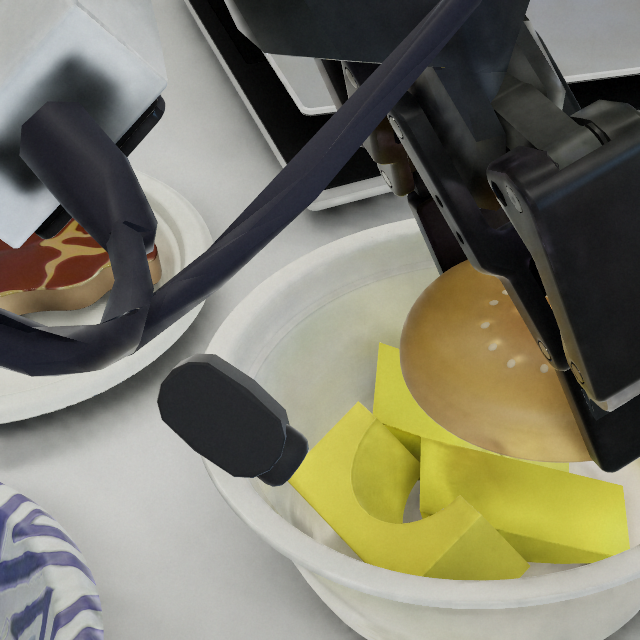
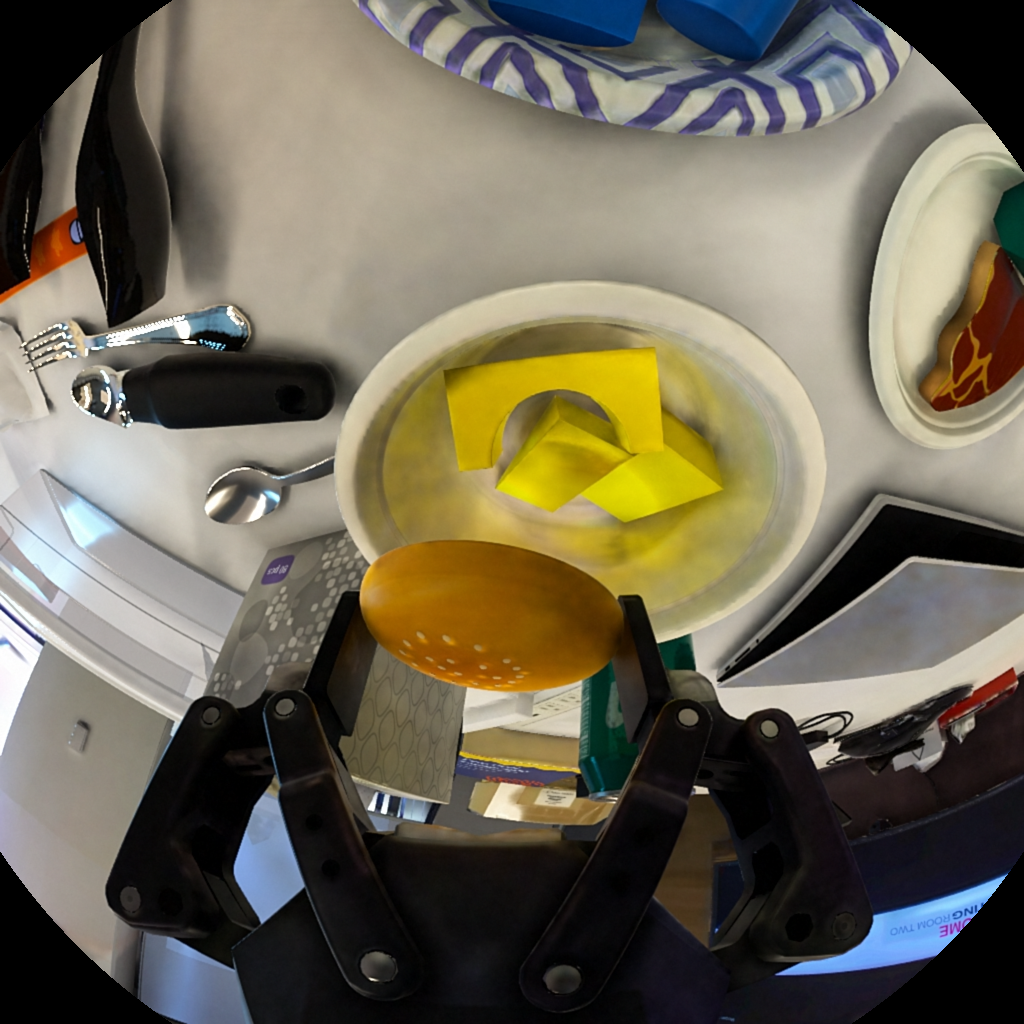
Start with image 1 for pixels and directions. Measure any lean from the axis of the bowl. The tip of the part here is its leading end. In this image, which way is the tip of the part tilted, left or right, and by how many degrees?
Left, 4 degrees
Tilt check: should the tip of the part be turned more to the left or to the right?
right
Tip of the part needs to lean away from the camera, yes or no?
Yes
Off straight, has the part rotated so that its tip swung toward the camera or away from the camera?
Toward the camera
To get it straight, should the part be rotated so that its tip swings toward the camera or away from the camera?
Away from the camera
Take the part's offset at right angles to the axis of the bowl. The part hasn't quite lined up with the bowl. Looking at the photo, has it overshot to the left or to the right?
It has overshot to the right.
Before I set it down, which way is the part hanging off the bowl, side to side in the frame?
Right
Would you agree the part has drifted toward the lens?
Yes
